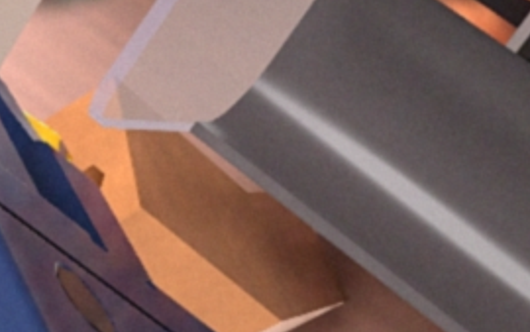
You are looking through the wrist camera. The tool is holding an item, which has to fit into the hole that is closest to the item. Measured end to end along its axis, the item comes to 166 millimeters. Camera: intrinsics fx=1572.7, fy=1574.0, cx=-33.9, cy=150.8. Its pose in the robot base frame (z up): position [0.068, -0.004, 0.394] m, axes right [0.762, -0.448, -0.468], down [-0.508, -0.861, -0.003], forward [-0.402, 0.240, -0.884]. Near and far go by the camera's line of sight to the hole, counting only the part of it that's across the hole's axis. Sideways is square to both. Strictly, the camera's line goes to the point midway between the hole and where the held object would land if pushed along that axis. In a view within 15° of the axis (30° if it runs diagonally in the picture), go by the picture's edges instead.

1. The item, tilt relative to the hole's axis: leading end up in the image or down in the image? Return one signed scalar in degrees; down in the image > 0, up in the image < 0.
-4
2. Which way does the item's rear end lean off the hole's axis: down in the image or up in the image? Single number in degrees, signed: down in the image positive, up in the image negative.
4
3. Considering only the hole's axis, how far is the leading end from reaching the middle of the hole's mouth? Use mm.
3.1 mm
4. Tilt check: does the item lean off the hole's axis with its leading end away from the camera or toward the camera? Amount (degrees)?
Away, 21°
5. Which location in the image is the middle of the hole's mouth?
(86, 184)
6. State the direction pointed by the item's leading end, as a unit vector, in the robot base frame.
[-0.11, -0.24, -0.97]
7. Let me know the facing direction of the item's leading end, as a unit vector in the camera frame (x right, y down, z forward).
[0.48, 0.26, 0.84]
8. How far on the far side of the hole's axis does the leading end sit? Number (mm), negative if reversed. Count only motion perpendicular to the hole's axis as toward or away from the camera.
5.8
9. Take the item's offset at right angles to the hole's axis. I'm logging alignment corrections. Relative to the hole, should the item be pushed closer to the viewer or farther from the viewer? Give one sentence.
It should be pushed closer to the viewer.
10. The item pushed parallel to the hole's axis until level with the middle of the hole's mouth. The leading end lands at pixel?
(78, 166)
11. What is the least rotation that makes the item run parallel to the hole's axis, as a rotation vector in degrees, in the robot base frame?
[-20, -5, 4]
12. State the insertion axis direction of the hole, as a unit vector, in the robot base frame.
[0.00, -0.56, -0.83]
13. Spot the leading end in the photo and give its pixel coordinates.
(69, 159)
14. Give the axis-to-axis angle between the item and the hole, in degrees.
21°
